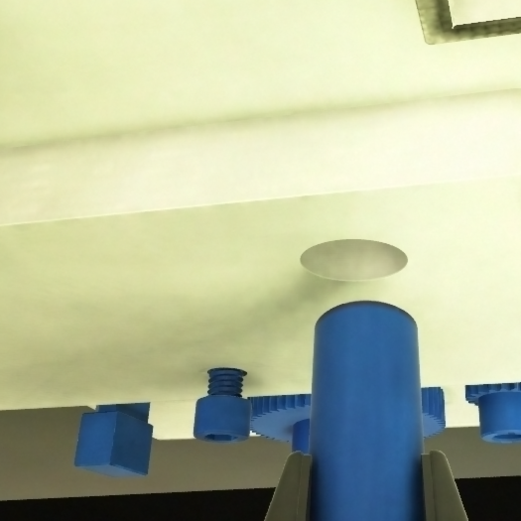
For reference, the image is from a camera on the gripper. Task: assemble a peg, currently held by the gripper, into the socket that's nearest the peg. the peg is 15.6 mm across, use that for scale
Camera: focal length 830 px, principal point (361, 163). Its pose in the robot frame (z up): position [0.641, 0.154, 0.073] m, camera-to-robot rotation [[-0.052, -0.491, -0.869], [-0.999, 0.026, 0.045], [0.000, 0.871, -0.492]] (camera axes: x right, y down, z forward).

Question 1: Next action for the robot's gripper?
Tilt the peg's back end 16 deg to the far side, pivoting on its leading end. Move the peg 1.9 mm left and 3.0 mm to the far side. Then slide it straight in.
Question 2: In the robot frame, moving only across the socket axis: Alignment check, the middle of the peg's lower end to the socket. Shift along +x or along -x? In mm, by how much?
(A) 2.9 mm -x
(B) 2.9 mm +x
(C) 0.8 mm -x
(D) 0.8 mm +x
A
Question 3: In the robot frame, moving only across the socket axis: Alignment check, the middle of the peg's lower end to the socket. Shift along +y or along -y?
+y
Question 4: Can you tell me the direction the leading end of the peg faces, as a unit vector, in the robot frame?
[-0.27, 0.01, -0.96]
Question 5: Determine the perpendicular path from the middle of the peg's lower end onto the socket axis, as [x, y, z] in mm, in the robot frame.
[-2.9, 2.1, 0.0]
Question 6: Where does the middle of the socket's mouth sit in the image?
(353, 262)
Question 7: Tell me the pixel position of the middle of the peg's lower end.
(366, 328)
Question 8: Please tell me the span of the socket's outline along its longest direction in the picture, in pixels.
107 px
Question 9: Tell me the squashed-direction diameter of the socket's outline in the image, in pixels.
41 px
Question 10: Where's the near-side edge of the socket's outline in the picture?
(353, 239)
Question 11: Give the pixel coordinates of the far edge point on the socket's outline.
(354, 281)
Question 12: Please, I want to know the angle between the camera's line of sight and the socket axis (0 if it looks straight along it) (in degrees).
67 deg
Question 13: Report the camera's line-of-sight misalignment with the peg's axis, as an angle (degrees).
56 deg
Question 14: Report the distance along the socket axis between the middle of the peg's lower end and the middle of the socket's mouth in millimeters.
12.1 mm
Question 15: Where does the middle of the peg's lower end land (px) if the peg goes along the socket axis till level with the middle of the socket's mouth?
(365, 254)
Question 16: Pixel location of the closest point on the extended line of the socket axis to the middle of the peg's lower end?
(353, 334)
